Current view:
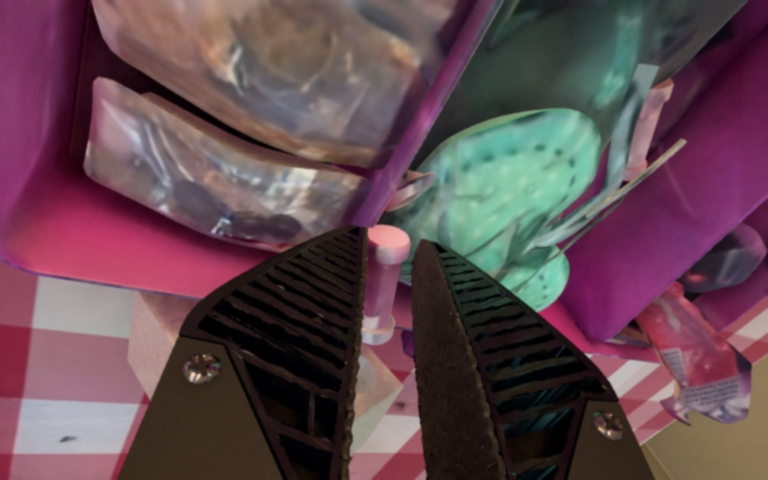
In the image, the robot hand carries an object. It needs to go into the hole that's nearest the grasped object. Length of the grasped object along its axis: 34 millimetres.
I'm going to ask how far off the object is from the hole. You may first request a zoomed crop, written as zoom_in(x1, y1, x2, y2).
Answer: zoom_in(280, 230, 520, 470)
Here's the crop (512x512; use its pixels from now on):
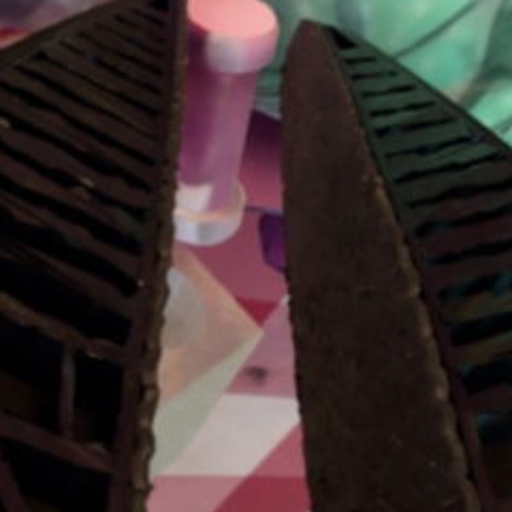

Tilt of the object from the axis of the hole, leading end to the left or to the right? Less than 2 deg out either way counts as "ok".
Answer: Right

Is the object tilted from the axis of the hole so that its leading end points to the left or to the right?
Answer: Right

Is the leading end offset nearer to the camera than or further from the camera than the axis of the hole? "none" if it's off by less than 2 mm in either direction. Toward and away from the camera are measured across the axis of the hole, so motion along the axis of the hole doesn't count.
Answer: Further

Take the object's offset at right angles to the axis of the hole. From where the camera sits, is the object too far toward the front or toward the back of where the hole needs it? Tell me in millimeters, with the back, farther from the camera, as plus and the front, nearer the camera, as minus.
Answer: +2.6 mm

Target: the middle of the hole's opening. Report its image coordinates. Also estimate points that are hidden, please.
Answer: [157, 303]

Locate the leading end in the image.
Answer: [196, 216]

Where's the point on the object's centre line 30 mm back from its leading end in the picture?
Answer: [236, 37]

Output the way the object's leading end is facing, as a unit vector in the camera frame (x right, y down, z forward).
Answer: [-0.18, 0.85, 0.50]

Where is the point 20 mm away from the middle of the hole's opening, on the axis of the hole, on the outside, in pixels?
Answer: [207, 212]

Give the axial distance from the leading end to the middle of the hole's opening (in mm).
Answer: 16.1 mm

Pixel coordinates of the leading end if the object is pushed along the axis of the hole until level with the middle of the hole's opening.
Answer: [157, 287]

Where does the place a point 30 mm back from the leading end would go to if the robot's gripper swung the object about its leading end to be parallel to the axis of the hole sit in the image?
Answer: [284, 55]
